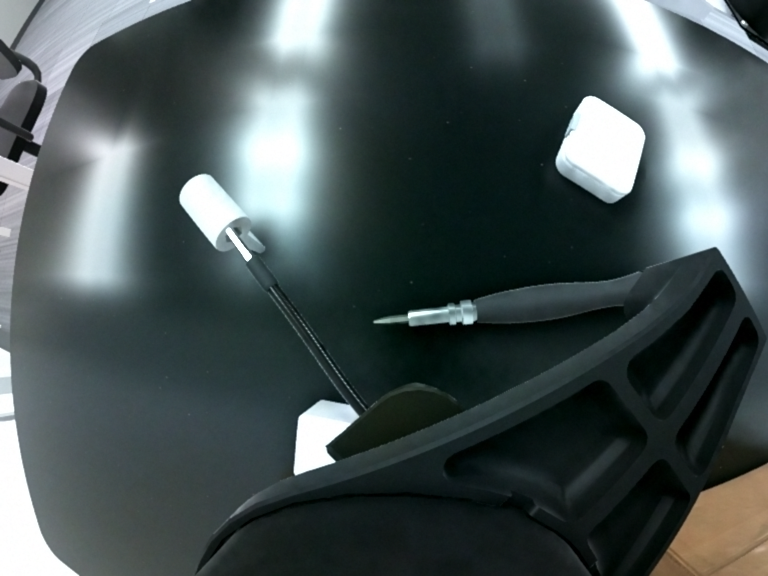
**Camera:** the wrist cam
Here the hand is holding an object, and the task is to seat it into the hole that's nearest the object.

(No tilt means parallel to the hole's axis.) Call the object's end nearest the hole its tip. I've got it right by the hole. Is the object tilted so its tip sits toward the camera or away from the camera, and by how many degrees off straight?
Tip away from the camera, 2°
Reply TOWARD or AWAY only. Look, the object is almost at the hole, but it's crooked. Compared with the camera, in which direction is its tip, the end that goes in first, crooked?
AWAY
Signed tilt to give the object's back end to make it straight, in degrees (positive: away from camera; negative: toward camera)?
+2°
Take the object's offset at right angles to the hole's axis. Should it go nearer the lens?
No
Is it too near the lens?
Yes
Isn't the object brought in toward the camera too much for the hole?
Yes
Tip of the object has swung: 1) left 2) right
2
